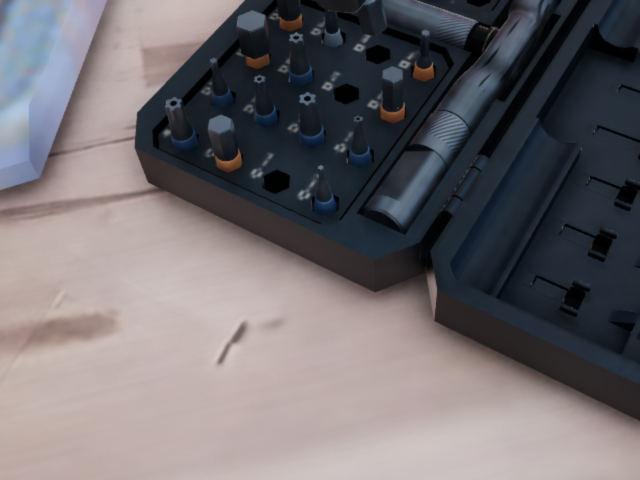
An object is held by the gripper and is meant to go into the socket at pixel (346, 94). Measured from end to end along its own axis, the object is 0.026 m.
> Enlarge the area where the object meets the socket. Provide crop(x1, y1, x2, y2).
crop(300, 0, 460, 160)
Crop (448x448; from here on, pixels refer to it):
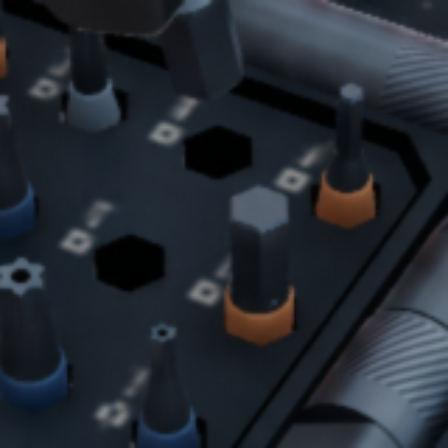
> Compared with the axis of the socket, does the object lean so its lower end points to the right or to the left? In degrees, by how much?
11° right
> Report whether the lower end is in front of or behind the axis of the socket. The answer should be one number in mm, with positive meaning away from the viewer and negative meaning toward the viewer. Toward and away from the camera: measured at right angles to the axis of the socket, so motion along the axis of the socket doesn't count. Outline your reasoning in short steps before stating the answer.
Lower end at (210, 79), socket at (129, 263)
Gap along the axis ≈ 22.0 mm
Pushed straight in, it lands at (213, 249)
Its miss has a component of 9.8 px away from the viewer
Scale that way ≈ 7.19 px/mm
Offset = 9.8 / 7.19 = 1.4 mm
So: 1.4
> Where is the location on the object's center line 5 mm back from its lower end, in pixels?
(198, 35)
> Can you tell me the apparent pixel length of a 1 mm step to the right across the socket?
10.0
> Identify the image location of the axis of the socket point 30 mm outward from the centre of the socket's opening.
(114, 26)
